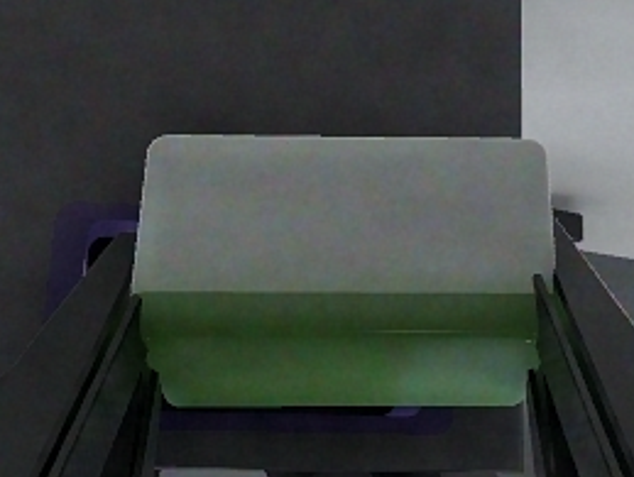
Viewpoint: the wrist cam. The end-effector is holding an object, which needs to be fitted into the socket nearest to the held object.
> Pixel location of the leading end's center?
[347, 319]
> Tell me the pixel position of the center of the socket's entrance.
[257, 318]
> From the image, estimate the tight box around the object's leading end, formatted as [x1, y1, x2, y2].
[165, 236, 523, 408]
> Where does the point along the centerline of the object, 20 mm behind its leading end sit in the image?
[347, 274]
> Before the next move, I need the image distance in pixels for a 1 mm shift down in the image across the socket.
6.7
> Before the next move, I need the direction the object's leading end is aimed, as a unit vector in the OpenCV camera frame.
[-0.06, 0.54, 0.84]
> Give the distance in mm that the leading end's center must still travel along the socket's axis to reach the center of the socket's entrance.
Hard to tell when looking along the axis: roughly 0 to 19 mm. A look from the side would settle it.
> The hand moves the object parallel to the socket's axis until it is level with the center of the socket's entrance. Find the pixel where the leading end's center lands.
[337, 323]
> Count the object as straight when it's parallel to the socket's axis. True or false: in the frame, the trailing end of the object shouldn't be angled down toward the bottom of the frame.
False
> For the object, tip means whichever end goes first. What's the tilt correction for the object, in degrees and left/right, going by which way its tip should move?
11° left
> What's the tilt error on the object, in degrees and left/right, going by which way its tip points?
11° right
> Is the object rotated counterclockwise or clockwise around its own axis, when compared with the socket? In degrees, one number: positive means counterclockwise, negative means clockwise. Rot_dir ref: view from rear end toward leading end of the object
0
